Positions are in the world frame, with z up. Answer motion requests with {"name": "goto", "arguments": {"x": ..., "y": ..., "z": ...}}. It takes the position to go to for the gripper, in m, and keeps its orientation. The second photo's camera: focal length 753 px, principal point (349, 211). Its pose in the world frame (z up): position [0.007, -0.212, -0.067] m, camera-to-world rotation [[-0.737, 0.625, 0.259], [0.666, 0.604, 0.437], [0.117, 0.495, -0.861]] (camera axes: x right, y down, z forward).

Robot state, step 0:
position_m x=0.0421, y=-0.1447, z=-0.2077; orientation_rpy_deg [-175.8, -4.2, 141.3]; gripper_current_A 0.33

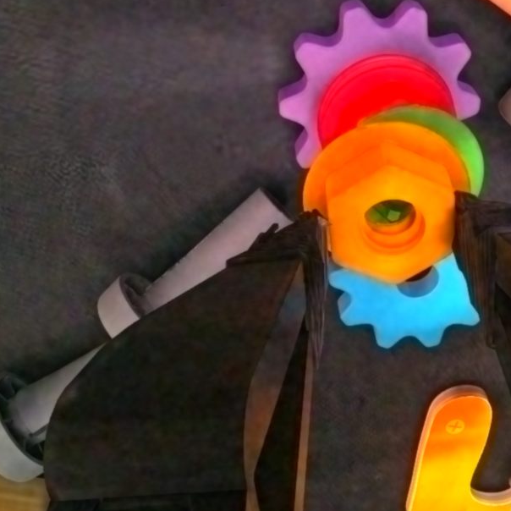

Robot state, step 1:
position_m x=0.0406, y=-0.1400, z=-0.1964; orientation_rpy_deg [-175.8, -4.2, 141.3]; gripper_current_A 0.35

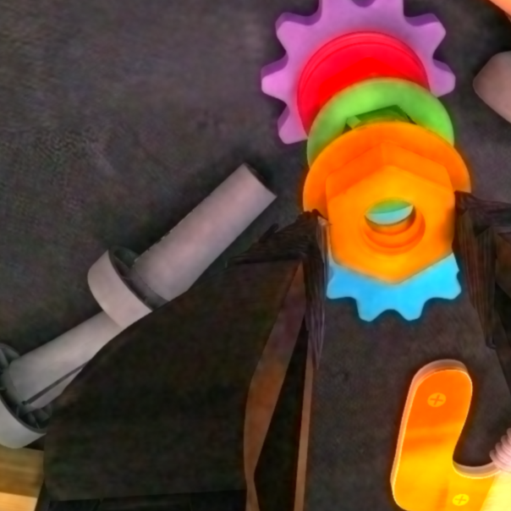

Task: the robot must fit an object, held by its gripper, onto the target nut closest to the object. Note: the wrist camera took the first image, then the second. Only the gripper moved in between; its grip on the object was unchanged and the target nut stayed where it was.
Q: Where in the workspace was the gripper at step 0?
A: x=0.0421, y=-0.1447, z=-0.2077

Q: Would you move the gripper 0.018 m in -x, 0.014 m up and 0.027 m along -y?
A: {"name": "goto", "arguments": {"x": 0.0226, "y": -0.1670, "z": -0.1824}}
